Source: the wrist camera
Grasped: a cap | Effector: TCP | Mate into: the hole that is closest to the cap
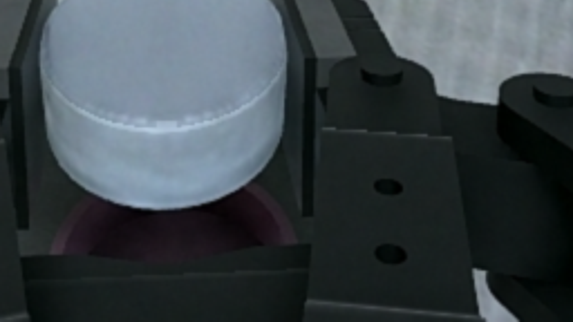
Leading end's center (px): (165, 118)
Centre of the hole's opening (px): (174, 257)
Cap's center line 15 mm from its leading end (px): (164, 40)
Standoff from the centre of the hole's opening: 27.3 mm
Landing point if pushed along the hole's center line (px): (173, 244)
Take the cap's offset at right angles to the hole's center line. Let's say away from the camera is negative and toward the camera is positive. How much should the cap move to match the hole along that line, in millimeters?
+2.6 mm
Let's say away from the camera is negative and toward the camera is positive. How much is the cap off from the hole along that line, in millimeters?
-2.6 mm
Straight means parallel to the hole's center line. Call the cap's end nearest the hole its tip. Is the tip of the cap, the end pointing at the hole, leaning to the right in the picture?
No
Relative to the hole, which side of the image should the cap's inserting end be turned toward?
Right
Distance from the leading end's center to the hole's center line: 2.6 mm
